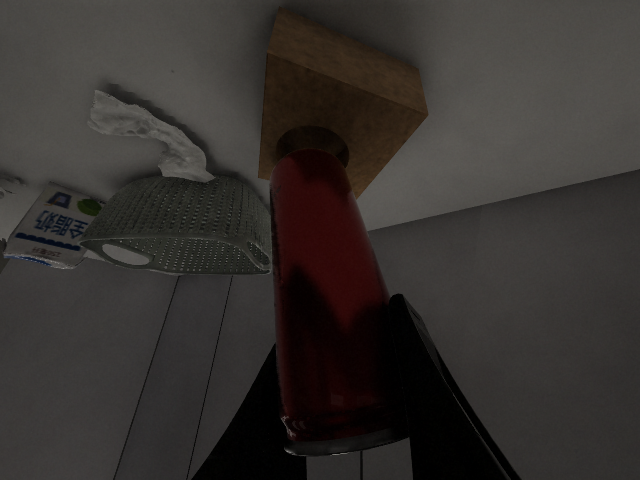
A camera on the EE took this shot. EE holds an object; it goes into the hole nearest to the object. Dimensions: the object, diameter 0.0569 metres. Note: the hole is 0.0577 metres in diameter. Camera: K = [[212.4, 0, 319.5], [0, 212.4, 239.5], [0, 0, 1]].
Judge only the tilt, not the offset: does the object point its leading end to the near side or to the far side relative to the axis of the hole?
Far side
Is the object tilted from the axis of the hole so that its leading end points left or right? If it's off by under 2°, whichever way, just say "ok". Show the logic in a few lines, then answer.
Leading end at (307, 176)
50 mm back along its center line: (317, 228)
If it were straight, that would be at (301, 236)
The difference has a component of 14.6 px right
At about 1.54 px/mm, that's 14.6 / 1.54 = 9.5 mm
Its tail end leans asin(9.5 / 50) = 11° that way, so its leading end points left
Final answer: Left
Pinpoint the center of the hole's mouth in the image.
(312, 158)
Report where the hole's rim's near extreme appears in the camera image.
(315, 125)
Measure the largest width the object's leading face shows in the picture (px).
65
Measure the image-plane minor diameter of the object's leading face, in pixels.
53
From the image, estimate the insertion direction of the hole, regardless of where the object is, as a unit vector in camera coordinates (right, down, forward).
[0.05, -0.92, 0.40]
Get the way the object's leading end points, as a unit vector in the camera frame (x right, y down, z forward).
[-0.16, -0.82, 0.55]
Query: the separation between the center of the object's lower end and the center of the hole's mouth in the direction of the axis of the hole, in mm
17.7
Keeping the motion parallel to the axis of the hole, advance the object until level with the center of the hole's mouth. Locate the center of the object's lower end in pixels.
(308, 158)
